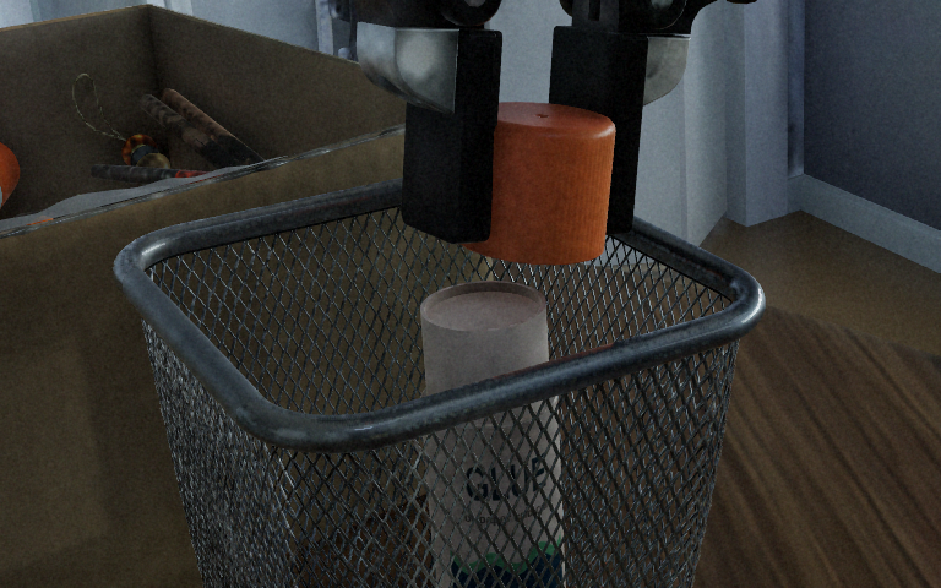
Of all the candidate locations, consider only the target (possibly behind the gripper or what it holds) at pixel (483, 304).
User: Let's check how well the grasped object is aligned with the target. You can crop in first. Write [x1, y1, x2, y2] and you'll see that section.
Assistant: [420, 20, 830, 430]
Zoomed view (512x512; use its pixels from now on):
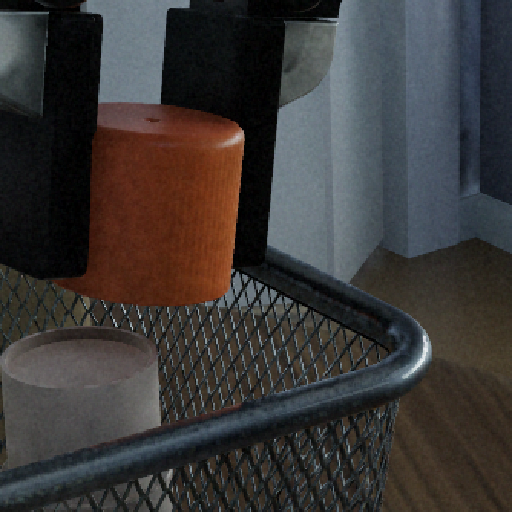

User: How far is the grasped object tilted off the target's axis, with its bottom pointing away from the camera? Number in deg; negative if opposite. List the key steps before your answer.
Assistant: Bottom at (137, 279)
20 mm back along its center line: (149, 148)
If it were straight, that would be at (131, 151)
The difference has a component of 3.8 px further from the camera
At about 2.05 px/mm, that's 3.8 / 2.05 = 1.9 mm
Its upper end leans asin(1.9 / 20) = 5° that way, so its bottom points nearer to the camera
Answer: -5

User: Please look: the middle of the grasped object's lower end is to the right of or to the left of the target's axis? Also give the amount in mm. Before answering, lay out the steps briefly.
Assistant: Bottom at (137, 279), target at (78, 355)
Gap along the axis ≈ 11.1 mm
Pushed straight on, it lands at (140, 346)
Its miss has a component of 62.5 px to the right
Scale that way ≈ 6.57 px/mm
Offset = 62.5 / 6.57 = 9.5 mm
Answer: 9.5 mm right

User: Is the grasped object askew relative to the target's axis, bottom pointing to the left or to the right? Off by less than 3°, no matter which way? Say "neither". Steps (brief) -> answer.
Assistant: Bottom at (137, 279)
20 mm back along its center line: (149, 148)
If it were straight, that would be at (131, 151)
The difference has a component of 18.3 px to the right
At about 6.85 px/mm, that's 18.3 / 6.85 = 2.7 mm
Its upper end leans asin(2.7 / 20) = 8° that way, so its bottom points to the left
Answer: left

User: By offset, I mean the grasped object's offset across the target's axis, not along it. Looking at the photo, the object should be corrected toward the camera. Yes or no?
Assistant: Yes

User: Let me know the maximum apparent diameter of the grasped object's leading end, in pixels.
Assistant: 185

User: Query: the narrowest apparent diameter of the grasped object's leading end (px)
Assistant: 50

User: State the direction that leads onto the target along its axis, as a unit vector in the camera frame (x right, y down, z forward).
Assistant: [0.06, 0.92, 0.40]

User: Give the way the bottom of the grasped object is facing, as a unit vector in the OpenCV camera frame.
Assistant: [-0.07, 0.95, 0.31]

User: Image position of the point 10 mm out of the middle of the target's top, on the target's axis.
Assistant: (74, 294)
